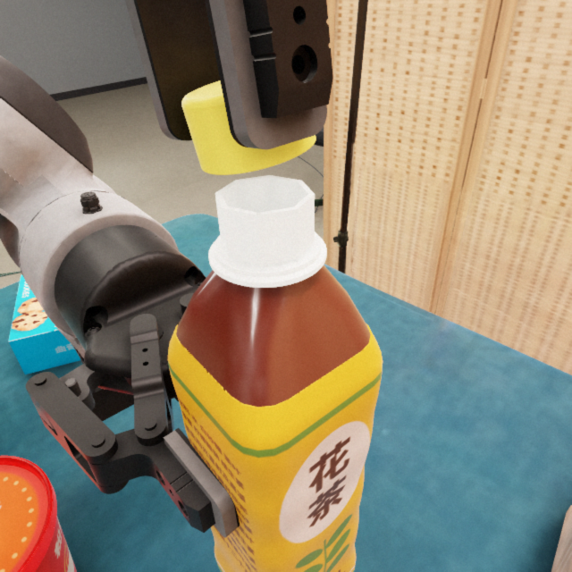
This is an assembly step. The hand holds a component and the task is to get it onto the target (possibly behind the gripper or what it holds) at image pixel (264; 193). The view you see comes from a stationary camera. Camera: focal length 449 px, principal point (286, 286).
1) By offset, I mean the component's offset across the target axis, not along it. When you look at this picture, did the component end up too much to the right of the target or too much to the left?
left

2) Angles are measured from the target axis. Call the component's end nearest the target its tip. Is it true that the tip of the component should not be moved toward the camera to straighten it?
Yes

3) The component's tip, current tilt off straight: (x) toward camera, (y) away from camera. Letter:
x

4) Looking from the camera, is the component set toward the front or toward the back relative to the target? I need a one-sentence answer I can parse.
It is set toward the back.

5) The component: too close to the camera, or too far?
Too far

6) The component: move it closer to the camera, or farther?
Closer

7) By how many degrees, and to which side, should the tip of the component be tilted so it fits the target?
11° to the left

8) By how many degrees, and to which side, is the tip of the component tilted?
11° to the right

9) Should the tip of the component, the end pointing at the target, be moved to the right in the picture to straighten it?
No
